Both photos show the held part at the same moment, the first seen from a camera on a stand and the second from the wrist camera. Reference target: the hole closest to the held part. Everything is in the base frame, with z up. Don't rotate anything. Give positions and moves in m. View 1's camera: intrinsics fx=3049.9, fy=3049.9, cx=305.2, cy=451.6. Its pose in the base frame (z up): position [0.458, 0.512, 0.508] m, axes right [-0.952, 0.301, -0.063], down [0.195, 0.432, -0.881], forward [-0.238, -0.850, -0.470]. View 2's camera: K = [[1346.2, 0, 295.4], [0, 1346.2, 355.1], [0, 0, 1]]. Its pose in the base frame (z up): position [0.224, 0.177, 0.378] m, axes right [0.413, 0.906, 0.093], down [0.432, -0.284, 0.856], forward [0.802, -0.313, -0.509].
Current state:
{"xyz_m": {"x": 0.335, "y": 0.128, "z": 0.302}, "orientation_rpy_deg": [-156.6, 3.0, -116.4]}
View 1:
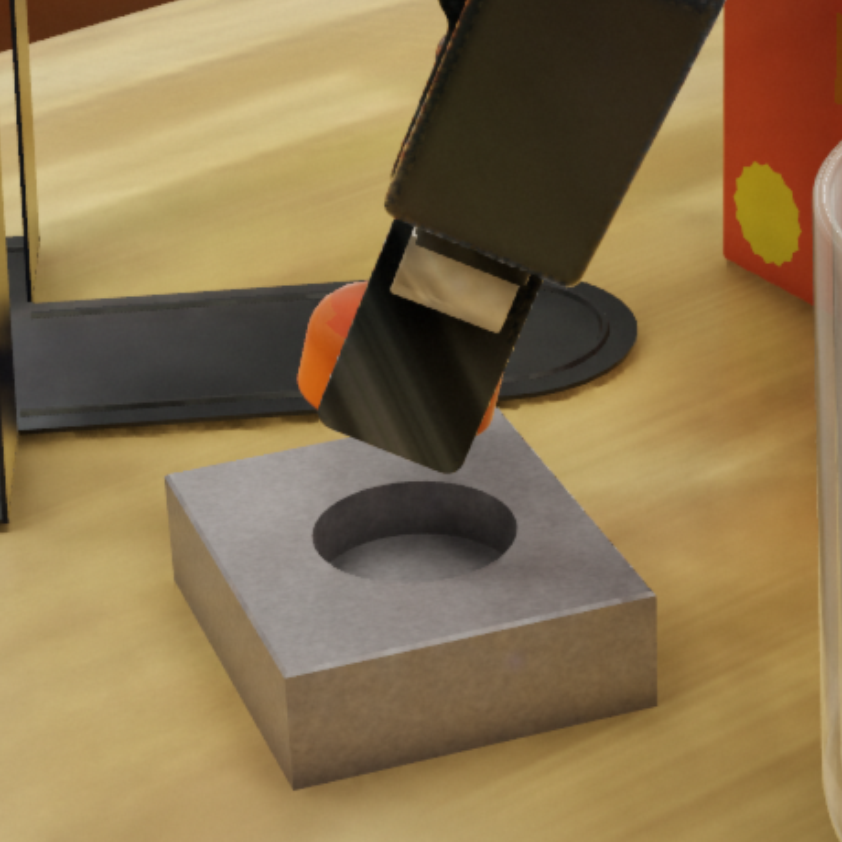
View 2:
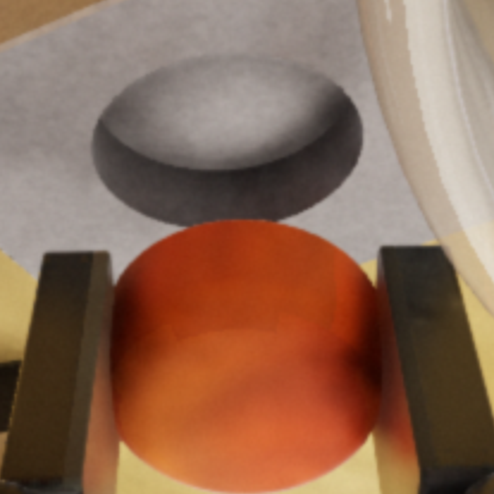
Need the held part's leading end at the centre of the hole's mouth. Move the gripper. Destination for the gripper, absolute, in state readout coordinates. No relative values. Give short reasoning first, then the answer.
Now at {"x": 0.335, "y": 0.128, "z": 0.302}
Move by {"x": -0.002, "y": 0.001, "z": -0.022}
x: 0.335 - 0.002 = 0.333
y: 0.128 + 0.001 = 0.129
z: 0.302 - 0.022 = 0.280
Final answer: {"x": 0.333, "y": 0.129, "z": 0.280}
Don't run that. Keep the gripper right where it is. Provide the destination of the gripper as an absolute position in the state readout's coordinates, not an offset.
{"x": 0.335, "y": 0.128, "z": 0.302}
